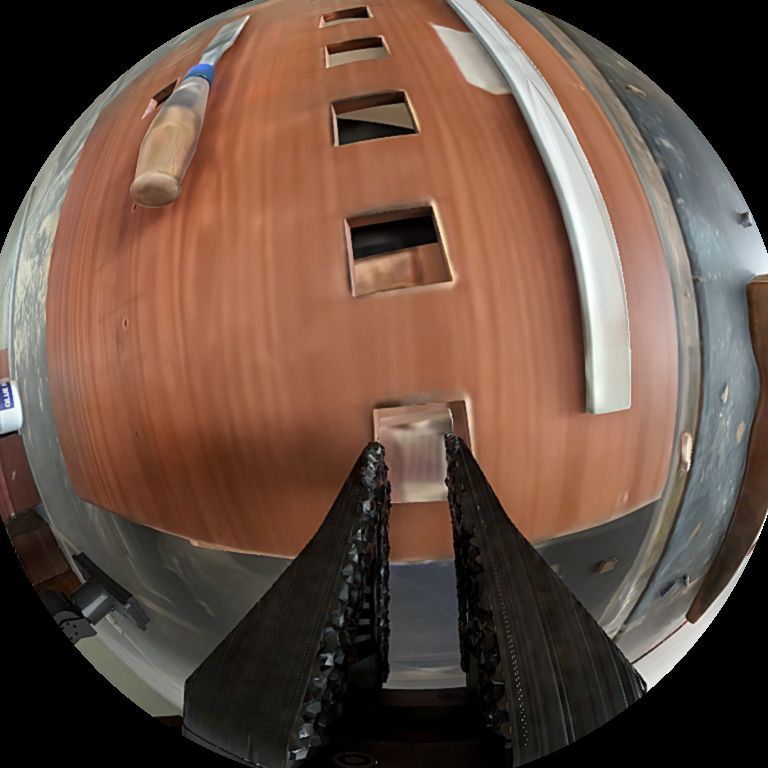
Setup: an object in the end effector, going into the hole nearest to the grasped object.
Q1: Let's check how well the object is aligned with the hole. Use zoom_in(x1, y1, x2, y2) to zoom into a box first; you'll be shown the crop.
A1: zoom_in(290, 340, 490, 540)
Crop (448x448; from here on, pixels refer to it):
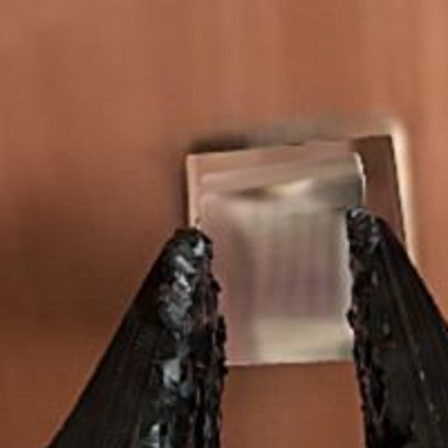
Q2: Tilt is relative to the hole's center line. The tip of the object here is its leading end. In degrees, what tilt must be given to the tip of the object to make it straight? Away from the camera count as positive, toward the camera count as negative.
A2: +17.5°
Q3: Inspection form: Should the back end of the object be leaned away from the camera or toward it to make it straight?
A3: The back end should be leaned 17.5° toward the camera.
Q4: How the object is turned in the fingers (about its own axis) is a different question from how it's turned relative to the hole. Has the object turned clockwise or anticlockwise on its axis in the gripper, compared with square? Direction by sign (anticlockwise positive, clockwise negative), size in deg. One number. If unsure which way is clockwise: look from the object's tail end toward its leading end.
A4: -0.8
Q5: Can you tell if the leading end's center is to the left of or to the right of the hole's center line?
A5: left
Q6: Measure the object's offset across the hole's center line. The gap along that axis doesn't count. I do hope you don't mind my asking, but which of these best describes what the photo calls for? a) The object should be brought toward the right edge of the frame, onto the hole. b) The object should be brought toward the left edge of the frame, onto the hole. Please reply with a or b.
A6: a
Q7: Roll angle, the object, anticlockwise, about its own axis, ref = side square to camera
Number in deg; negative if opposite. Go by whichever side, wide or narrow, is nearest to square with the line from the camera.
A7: 4.0
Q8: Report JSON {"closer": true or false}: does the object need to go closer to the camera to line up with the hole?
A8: {"closer": false}
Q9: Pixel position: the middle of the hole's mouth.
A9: (295, 235)
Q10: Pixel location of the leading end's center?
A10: (283, 256)
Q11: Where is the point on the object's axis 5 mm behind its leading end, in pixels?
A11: (283, 279)
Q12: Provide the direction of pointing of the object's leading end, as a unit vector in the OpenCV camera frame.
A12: [0.09, -0.42, 0.90]
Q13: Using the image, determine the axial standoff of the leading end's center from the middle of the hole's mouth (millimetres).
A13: 11.5 mm
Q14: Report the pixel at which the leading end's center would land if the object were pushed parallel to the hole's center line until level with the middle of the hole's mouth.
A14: (282, 230)
